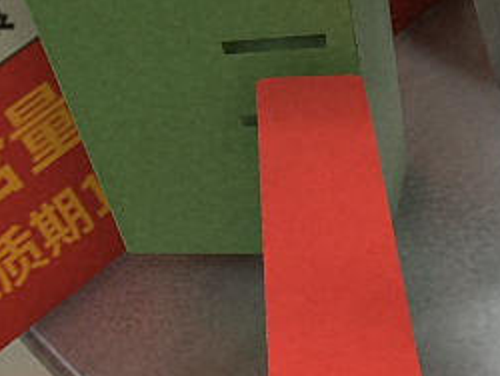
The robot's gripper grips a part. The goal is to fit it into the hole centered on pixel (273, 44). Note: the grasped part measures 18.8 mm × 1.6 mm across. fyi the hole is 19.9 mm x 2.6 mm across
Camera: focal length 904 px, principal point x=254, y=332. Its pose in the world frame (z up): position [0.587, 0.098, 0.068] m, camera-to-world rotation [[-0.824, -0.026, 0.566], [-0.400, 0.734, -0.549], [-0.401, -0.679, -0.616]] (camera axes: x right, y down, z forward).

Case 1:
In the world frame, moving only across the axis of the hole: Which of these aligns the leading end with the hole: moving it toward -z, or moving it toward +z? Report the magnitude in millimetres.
+z, 5 mm
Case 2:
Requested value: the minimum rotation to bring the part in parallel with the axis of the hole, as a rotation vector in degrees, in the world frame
[5, 1, -15]
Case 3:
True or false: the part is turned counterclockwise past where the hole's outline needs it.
False
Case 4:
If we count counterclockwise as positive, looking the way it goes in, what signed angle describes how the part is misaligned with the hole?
-11°
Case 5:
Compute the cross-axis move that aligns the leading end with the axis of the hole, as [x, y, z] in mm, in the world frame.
[6.9, 1.3, 4.7]
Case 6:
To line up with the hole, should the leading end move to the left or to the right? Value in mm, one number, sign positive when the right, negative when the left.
-8
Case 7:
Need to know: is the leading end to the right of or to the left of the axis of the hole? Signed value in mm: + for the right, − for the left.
+8
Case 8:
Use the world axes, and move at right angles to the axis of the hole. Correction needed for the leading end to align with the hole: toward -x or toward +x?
+x
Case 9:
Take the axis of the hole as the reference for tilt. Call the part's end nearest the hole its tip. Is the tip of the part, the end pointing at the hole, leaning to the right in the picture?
No
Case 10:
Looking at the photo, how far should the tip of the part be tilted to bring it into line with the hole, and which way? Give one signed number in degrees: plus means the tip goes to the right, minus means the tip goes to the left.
14°
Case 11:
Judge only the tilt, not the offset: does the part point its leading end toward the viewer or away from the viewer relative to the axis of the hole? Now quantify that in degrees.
Away, 6°
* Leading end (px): x=309, y=80
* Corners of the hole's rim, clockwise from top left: x=220, y=41, x=325, y=33, x=327, y=47, x=224, y=54
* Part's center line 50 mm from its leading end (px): x=332, y=275
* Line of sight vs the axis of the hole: 33°
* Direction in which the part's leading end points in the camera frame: [-0.02, -0.73, 0.68]
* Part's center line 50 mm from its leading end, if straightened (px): x=237, y=274
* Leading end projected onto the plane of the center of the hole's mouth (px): x=317, y=57
